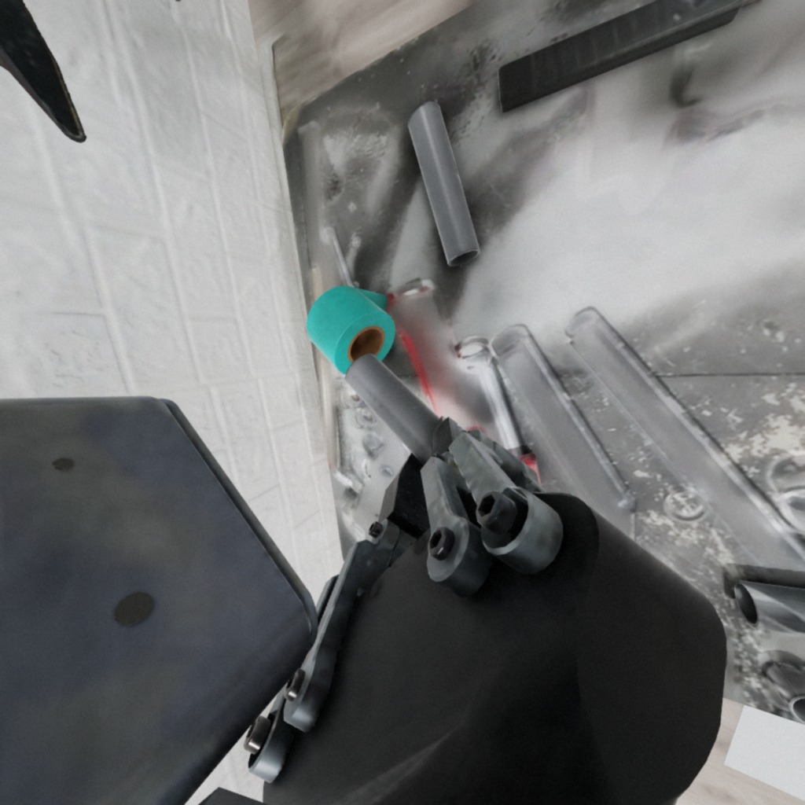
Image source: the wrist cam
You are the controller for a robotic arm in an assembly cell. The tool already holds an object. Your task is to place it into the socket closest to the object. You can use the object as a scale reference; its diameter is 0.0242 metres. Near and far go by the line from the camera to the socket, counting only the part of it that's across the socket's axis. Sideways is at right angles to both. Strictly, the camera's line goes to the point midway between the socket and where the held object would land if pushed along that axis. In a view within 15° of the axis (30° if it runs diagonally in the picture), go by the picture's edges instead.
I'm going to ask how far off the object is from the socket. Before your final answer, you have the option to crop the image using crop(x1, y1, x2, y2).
crop(270, 300, 450, 480)
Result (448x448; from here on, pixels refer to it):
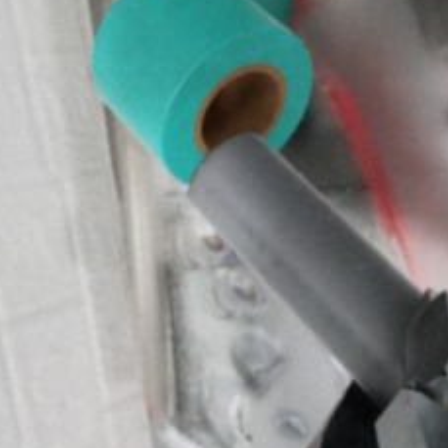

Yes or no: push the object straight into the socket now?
No. Tilt the object's tail end 4° toward the camera, pivoting on its leading end. Shift the object 13.2 mm up in the image and 4.4 mm away from the camera. Then push it straight in.
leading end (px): (228, 172)
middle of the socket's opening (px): (241, 114)
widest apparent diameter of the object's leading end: 97 px
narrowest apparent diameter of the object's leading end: 52 px
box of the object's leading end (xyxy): [187, 132, 266, 210]
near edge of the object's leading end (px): (207, 154)
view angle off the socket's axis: 52°
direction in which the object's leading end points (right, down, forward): [-0.66, -0.66, 0.37]
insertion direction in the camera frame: [-0.64, -0.63, 0.43]
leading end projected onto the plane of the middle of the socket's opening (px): (198, 142)
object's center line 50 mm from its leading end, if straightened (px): (360, 306)
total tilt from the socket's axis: 4°
